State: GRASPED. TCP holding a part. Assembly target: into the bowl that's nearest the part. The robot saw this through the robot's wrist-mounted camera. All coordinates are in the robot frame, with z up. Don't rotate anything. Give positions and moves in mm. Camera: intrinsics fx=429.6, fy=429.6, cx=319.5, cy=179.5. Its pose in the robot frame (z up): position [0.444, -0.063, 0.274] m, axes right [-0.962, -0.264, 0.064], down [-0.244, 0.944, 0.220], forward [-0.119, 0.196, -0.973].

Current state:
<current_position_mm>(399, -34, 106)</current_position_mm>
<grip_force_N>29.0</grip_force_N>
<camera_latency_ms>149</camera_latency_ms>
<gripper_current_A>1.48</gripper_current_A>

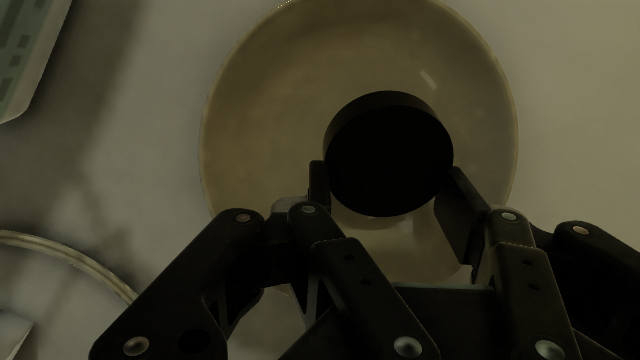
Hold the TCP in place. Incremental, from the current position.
(0, 0, 0)
